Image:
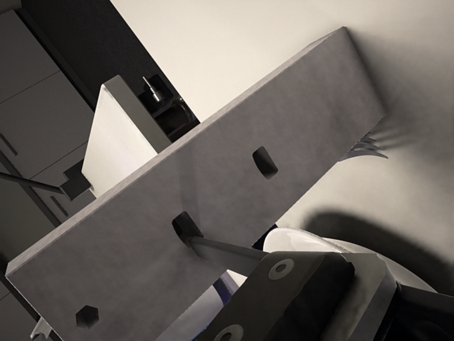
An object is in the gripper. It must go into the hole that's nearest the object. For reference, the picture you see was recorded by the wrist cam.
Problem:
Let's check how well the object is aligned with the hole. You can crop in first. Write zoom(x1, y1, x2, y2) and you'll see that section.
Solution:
zoom(130, 180, 250, 300)
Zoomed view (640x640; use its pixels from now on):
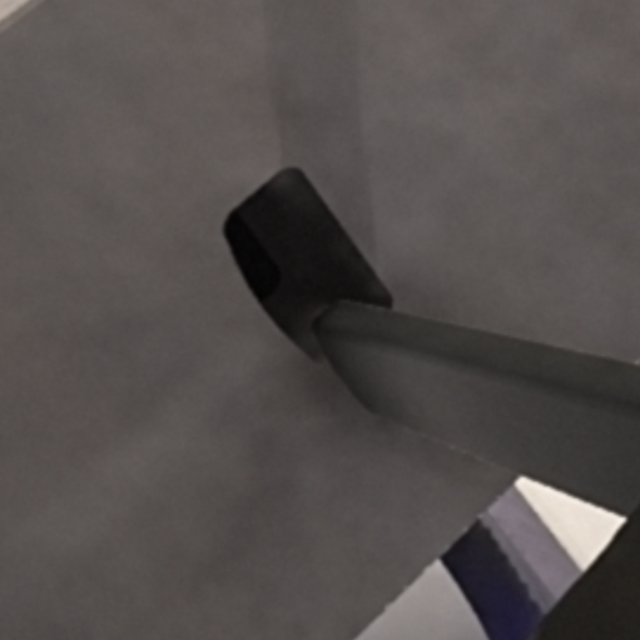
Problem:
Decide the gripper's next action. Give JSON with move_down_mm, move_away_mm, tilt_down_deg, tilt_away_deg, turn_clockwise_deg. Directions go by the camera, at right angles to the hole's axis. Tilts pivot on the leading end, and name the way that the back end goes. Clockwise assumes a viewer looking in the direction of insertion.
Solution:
{"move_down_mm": -5.0, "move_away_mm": -4.5, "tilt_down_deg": 0, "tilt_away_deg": 1, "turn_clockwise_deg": -1}
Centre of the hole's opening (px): (305, 270)
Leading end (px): (348, 355)
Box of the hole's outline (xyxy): [223, 168, 393, 364]
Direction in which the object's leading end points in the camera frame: [-0.45, 0.05, 0.89]
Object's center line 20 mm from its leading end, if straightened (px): (471, 394)
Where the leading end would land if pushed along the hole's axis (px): (341, 353)
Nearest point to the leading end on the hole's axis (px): (312, 272)
